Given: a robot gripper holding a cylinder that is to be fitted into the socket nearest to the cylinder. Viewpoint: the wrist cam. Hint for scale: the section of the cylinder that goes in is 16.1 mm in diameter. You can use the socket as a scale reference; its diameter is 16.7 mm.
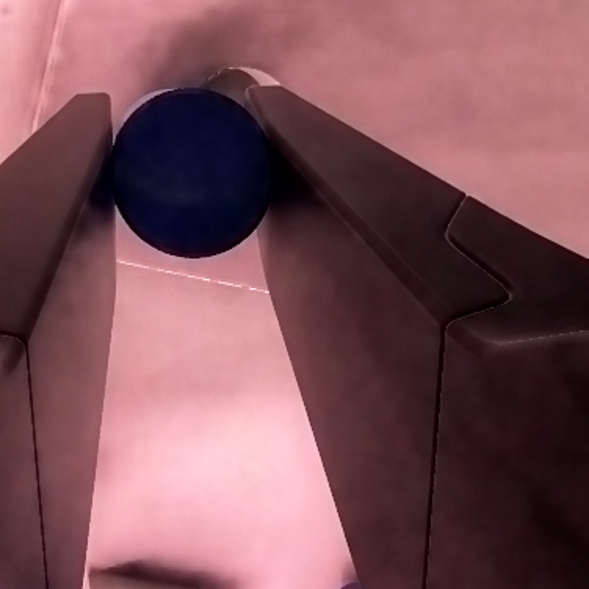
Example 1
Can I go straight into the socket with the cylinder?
No. Tilt the cylinder's back end 7° right and 3° down in the image, pivoting on its leading end. Shift the cylinder 12 mm right and 3 mm up in the image. Then push it straight in.
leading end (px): (169,144)
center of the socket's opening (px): (242,122)
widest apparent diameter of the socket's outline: 110 px
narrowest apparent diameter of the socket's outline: 104 px
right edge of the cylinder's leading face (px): (223,143)
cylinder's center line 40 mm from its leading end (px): (184,162)
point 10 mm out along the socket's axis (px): (258,128)
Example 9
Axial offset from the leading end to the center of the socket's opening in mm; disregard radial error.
Unclear from nearly end-on: about 0 to 11 mm. A look from the side would settle it.
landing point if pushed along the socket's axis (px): (164,140)
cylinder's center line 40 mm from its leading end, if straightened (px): (230,184)
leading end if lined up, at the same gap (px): (249,124)
